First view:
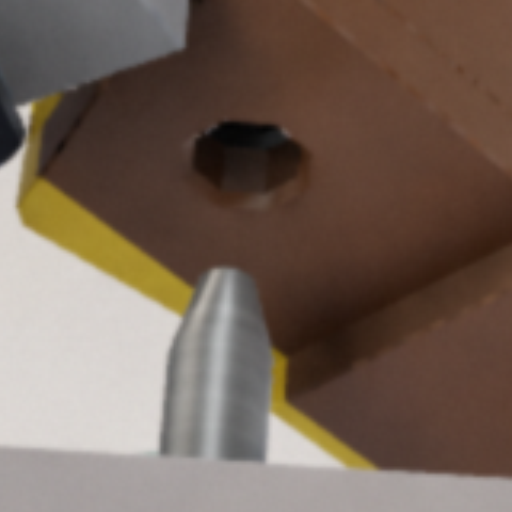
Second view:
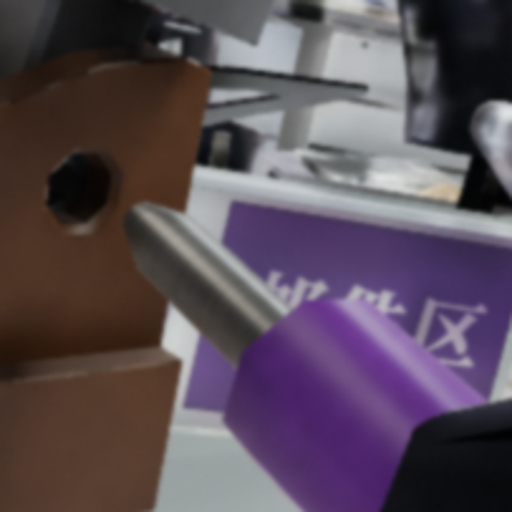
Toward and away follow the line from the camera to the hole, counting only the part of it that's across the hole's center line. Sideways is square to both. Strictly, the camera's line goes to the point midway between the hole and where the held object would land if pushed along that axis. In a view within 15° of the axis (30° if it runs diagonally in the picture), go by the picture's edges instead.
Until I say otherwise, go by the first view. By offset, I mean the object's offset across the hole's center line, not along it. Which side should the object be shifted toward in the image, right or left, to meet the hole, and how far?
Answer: Right, 1 mm
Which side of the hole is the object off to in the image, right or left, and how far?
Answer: Left, 1 mm
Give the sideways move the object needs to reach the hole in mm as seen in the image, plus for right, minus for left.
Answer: +1 mm
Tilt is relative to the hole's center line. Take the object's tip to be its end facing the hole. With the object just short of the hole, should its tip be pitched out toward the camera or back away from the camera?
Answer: Back away from the camera
